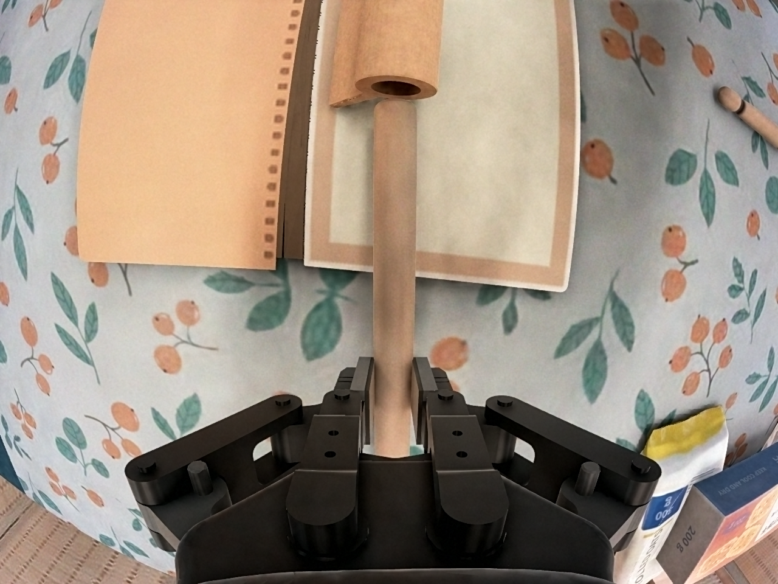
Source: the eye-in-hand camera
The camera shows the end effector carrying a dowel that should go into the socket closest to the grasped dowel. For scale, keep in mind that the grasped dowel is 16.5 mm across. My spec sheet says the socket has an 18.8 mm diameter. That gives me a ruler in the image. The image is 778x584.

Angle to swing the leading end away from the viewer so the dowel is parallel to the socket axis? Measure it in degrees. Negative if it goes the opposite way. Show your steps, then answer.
If it were straight, the dowel would be seen about 75° from end-on
It's seen about 73° from end-on
Its back end leans 75 - 73 = 2° toward the viewer, so its leading end points away from the viewer
So: -2
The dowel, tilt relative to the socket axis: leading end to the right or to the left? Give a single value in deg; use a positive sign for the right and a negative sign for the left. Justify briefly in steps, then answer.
Leading end at (395, 100)
50 mm back along its center line: (394, 226)
If it were straight, that would be at (384, 225)
The difference has a component of 9.9 px to the right
At about 2.59 px/mm, that's 9.9 / 2.59 = 3.8 mm
Its back end leans asin(3.8 / 50) = 4° that way, so its leading end points to the left
So: -4
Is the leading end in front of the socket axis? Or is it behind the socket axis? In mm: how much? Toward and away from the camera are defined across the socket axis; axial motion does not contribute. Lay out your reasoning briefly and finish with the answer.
Leading end at (395, 100), socket at (395, 88)
Gap along the axis ≈ 3.5 mm
Pushed straight in, it lands at (396, 91)
Its miss has a component of 3.1 px away from the viewer
Scale that way ≈ 0.73 px/mm
Offset = 3.1 / 0.73 = 4.2 mm
So: 4.2 mm behind
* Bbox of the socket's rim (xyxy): [370, 80, 420, 95]
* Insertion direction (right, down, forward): [0.08, -0.96, -0.25]
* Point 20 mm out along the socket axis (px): (391, 138)
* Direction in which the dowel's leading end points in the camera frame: [0.01, -0.97, -0.23]
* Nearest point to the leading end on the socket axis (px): (395, 97)
